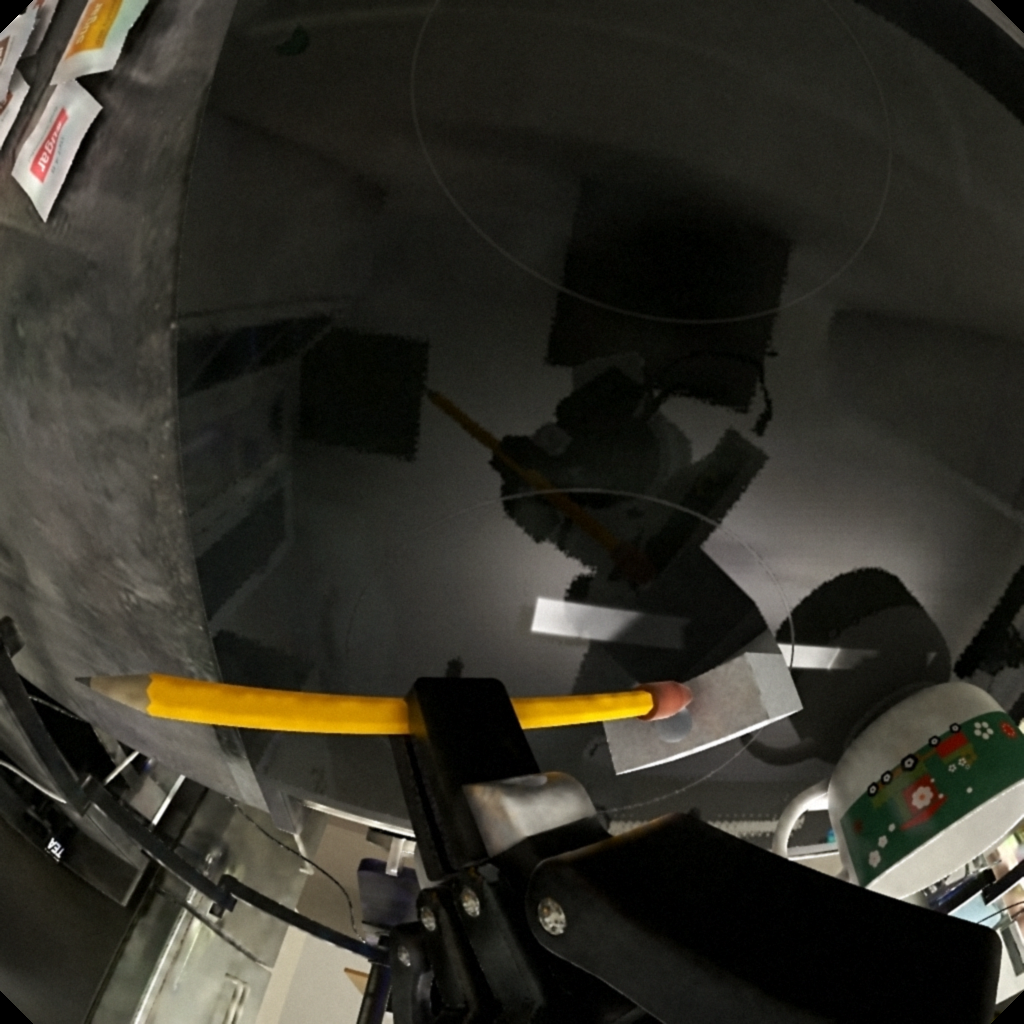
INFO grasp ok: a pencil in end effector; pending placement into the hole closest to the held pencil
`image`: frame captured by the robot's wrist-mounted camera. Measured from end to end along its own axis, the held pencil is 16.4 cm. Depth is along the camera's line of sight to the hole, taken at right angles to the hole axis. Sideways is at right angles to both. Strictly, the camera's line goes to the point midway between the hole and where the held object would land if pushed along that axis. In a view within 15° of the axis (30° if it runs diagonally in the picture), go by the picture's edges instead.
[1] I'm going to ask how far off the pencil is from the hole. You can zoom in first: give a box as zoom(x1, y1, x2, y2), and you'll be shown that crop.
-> zoom(570, 580, 770, 780)
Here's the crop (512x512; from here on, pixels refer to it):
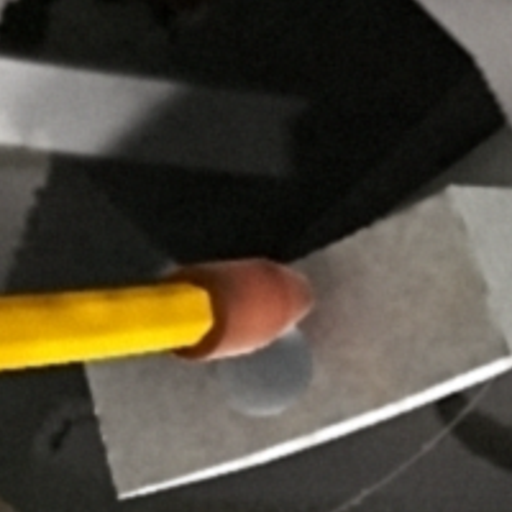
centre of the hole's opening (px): (264, 368)
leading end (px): (291, 299)
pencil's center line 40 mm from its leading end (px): (88, 324)
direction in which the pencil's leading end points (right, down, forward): [0.80, 0.21, 0.57]
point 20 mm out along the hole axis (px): (182, 381)
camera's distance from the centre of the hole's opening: 17.3 cm
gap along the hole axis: 1.5 mm
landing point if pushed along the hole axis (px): (296, 299)
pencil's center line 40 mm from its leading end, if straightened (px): (108, 311)
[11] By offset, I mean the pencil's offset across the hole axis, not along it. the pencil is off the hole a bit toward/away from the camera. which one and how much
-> toward, 5.8 mm
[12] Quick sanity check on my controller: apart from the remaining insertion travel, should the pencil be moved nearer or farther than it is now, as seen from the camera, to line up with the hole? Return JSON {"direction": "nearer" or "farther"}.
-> {"direction": "farther"}
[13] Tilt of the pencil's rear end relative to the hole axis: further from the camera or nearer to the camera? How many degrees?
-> further, 4°
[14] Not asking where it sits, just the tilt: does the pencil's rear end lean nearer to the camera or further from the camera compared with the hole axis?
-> further
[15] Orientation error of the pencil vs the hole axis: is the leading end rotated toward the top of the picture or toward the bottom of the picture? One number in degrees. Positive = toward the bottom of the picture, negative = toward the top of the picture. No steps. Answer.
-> -2
